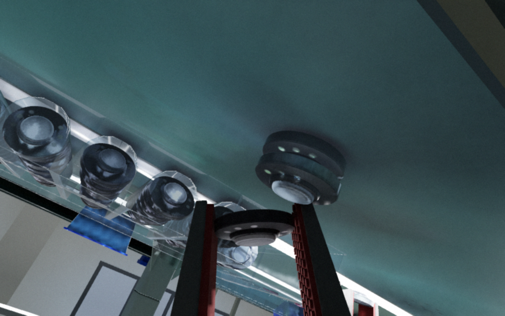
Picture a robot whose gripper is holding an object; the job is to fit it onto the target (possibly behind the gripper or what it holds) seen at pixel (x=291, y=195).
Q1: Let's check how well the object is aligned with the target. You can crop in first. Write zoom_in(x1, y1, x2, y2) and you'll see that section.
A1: zoom_in(180, 150, 320, 290)
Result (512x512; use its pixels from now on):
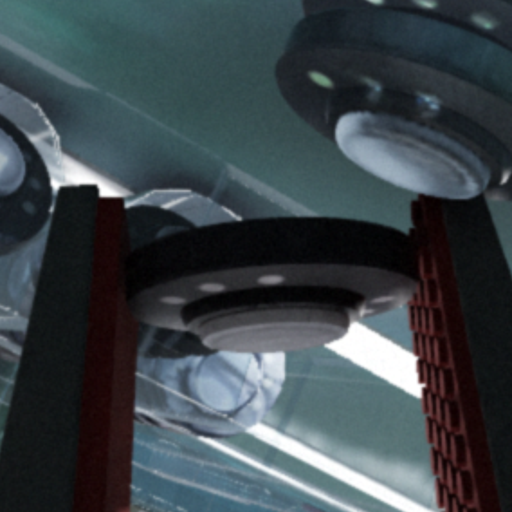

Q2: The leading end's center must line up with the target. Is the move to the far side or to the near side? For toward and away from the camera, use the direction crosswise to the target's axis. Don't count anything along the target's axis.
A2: Near side

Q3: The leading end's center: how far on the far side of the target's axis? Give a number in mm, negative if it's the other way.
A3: 16.6

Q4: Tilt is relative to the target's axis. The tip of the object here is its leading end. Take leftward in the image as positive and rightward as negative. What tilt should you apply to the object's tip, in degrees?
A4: -25°

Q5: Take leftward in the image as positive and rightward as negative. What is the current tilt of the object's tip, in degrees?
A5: 25°

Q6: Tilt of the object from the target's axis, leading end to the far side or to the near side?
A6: Far side
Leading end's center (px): [269, 258]
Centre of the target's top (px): [407, 166]
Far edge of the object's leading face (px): [263, 293]
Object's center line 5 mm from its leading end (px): [272, 299]
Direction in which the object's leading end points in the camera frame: [-0.06, -0.90, 0.42]
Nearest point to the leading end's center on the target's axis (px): [371, 263]
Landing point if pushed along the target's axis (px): [304, 172]
